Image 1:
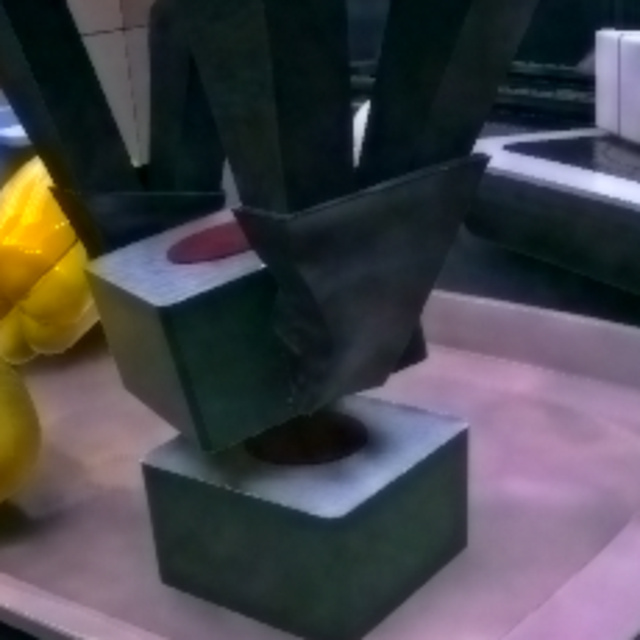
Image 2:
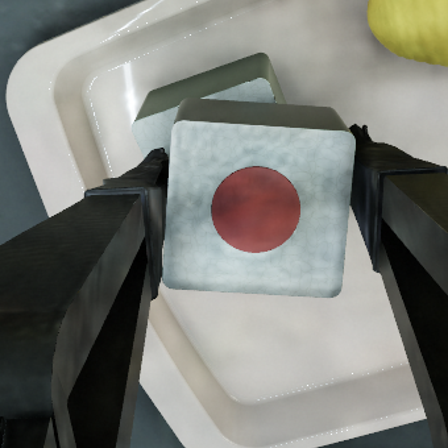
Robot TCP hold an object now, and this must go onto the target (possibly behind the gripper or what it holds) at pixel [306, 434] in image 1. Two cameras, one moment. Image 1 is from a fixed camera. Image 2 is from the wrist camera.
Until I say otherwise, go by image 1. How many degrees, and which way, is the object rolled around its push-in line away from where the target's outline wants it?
25° clockwise.
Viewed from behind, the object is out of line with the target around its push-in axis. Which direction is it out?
Clockwise
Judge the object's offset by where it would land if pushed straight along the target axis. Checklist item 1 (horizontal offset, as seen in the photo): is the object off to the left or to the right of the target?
Left
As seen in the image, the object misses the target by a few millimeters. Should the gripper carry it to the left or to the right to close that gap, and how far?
To the right, 4.9 mm
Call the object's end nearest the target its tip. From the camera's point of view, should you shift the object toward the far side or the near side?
The near side
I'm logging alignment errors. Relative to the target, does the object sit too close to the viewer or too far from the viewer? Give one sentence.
It sits too far from the viewer.
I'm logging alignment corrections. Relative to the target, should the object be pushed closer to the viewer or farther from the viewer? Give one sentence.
It should be pushed closer to the viewer.
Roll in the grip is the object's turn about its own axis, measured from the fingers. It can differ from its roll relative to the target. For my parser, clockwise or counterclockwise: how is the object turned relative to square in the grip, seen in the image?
clockwise
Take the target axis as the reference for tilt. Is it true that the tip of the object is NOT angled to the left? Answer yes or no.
yes
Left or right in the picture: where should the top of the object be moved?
Right
